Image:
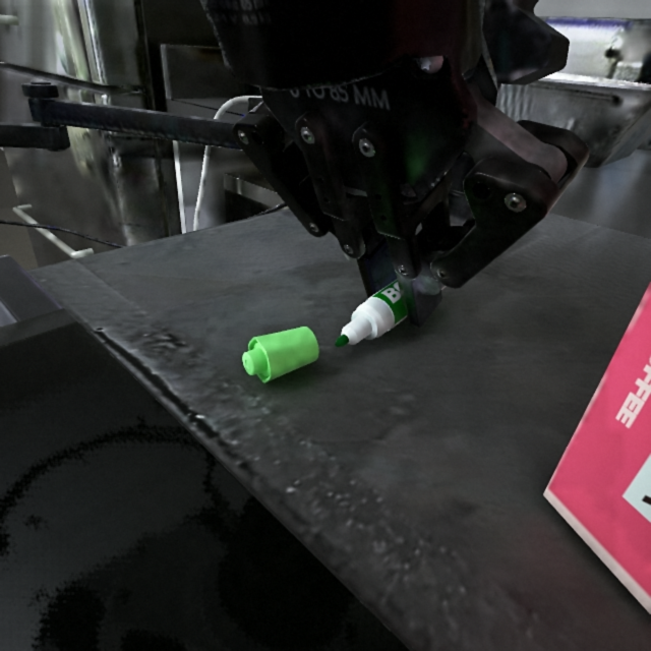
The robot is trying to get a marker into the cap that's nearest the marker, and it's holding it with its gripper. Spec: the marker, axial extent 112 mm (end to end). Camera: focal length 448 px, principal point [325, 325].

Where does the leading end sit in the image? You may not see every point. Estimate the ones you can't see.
[336, 345]

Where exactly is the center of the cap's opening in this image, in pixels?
[308, 343]

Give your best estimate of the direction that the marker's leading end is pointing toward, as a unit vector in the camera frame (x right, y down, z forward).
[-0.68, 0.45, -0.58]

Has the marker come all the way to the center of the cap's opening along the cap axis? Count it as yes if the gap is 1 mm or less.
no

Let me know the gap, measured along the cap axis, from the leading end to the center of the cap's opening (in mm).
12

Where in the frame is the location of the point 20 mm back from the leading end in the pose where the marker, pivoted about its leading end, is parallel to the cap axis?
[371, 332]

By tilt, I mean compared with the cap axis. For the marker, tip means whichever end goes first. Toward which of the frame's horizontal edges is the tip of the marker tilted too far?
Toward the bottom edge

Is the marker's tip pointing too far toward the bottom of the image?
Yes

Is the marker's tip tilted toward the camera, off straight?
Yes.

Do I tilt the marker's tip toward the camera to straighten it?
No.
